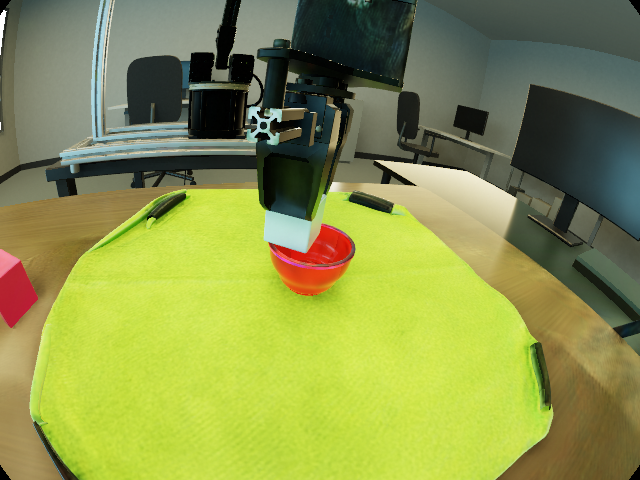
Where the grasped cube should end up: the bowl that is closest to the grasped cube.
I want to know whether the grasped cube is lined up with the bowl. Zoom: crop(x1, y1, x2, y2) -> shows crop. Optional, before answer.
crop(210, 150, 410, 350)
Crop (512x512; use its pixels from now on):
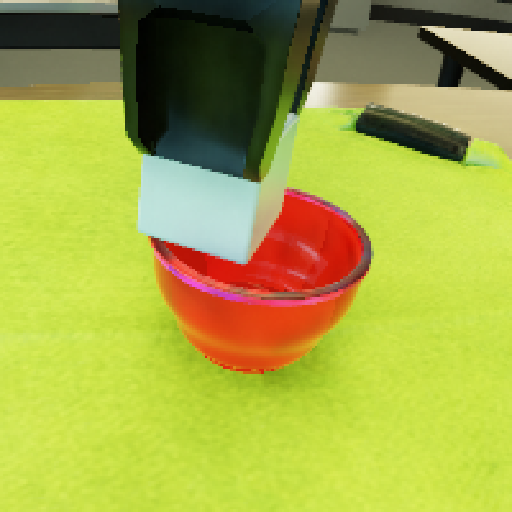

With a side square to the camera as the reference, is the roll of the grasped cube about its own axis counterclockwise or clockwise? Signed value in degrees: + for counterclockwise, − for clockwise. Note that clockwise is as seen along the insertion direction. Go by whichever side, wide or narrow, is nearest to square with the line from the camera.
-17

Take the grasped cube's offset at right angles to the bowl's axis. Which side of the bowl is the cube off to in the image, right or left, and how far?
Left, 10.5 mm

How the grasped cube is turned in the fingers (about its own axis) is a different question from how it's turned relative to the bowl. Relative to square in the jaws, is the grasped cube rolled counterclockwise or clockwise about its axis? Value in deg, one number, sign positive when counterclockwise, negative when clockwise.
-1

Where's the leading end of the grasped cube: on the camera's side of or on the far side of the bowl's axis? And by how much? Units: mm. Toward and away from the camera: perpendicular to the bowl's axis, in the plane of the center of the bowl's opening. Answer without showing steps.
Camera's side, 1.1 mm
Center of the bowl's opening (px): (262, 231)
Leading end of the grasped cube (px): (211, 223)
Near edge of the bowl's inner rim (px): (258, 289)
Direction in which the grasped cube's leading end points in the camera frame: [-0.17, 0.85, 0.50]
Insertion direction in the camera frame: [-0.14, 0.86, 0.49]
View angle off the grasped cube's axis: 60°
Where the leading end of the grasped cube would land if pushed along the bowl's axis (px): (211, 227)
